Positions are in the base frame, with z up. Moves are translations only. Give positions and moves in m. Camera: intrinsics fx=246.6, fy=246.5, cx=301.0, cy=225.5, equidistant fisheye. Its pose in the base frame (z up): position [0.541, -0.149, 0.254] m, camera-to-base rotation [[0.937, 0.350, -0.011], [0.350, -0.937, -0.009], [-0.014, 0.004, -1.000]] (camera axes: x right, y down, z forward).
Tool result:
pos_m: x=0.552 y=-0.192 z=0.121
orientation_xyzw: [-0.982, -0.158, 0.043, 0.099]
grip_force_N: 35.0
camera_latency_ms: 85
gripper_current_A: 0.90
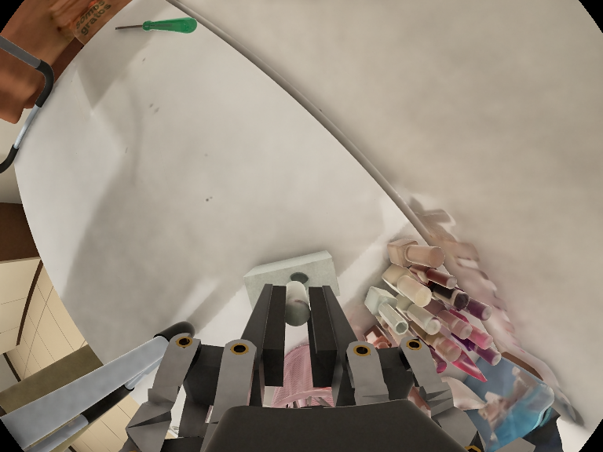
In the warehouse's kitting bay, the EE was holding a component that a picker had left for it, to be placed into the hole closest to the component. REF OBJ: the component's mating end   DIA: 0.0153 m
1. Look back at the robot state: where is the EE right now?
x=0.552 y=-0.192 z=0.121
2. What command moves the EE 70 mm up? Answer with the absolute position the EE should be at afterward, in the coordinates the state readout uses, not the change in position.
x=0.552 y=-0.192 z=0.191
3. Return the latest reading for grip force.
35.0 N
